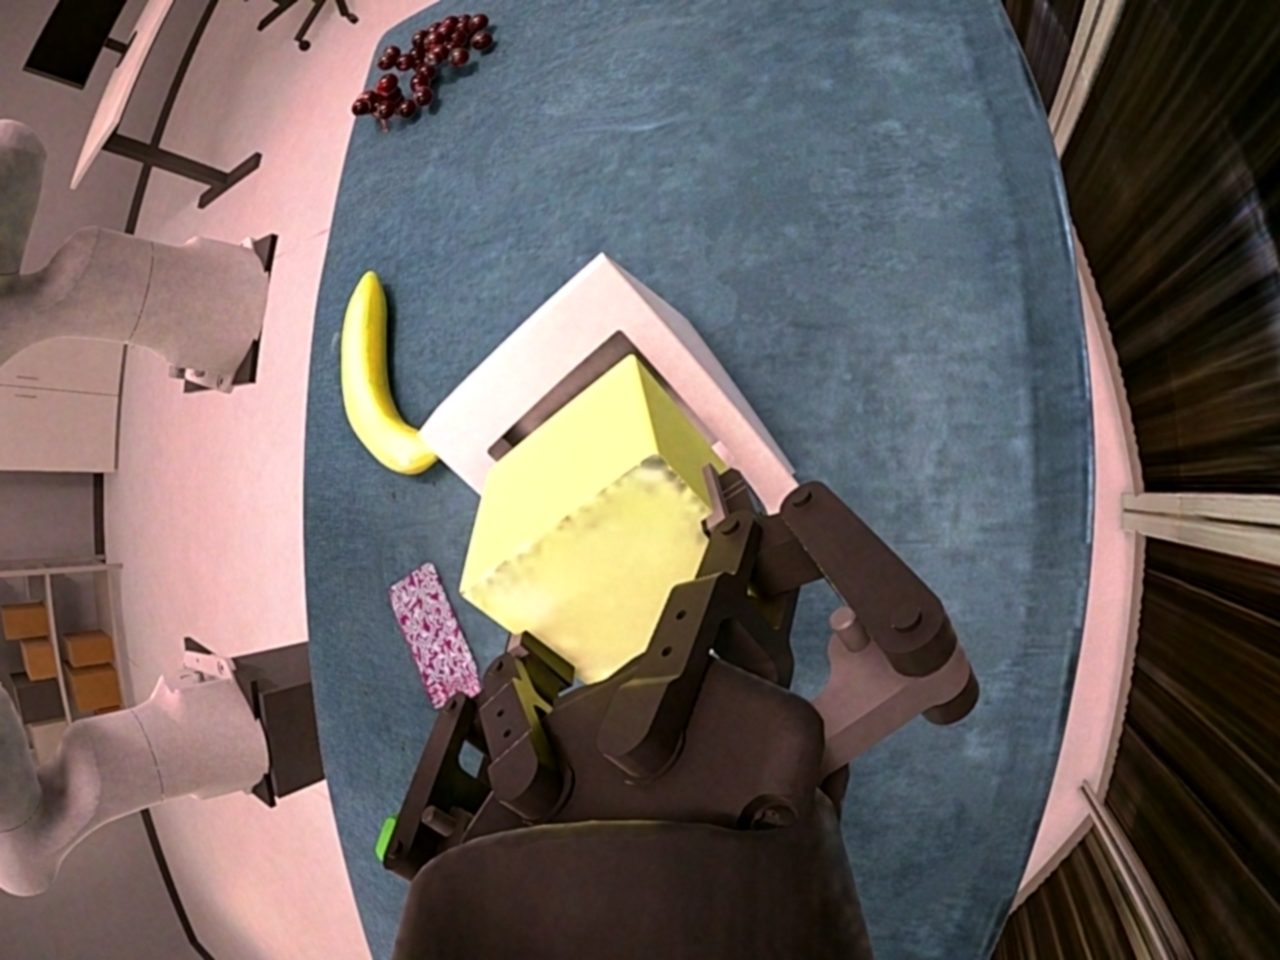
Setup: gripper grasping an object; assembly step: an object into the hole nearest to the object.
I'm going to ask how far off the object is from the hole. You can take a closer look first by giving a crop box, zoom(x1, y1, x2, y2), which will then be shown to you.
zoom(330, 270, 790, 730)
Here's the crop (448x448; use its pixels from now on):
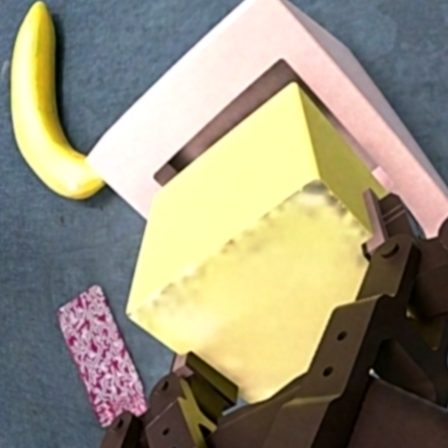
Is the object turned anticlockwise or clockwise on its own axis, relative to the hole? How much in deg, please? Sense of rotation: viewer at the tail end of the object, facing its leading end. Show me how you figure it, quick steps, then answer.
Across its leading end, its midline runs from (213, 249) to (351, 148)
Matched to the hole, that would run from (215, 250) to (349, 146)
So it's rolled about 2° clockwise
Final answer: Clockwise, 2 deg
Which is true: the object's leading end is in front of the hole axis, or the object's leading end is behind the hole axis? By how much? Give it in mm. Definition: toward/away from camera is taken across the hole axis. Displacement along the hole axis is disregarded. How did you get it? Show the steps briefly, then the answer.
Leading end at (279, 200), hole at (274, 180)
Gap along the axis ≈ 13.7 mm
Pushed straight in, it lands at (277, 187)
Its miss has a component of 7.6 px away from the viewer
Scale that way ≈ 2.24 px/mm
Offset = 7.6 / 2.24 = 3.4 mm
Final answer: Behind, 3.4 mm
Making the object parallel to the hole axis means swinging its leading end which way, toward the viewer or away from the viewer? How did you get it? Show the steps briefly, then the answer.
If it were straight, the object would be seen about 24° from end-on
It's seen about 31° from end-on
Its tail end leans 31 - 24 = 7° away from the viewer, so its leading end points toward the viewer
Final answer: Away
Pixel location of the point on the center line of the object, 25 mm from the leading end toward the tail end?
(283, 237)
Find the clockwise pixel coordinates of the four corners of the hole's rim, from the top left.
(150, 175), (282, 56), (395, 184), (268, 285)
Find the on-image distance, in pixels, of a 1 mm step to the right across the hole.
2.4
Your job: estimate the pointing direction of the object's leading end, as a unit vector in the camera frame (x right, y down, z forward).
[-0.09, -0.52, 0.85]
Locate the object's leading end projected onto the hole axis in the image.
(275, 193)
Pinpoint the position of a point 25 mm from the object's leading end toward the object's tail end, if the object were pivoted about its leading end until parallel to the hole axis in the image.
(283, 230)
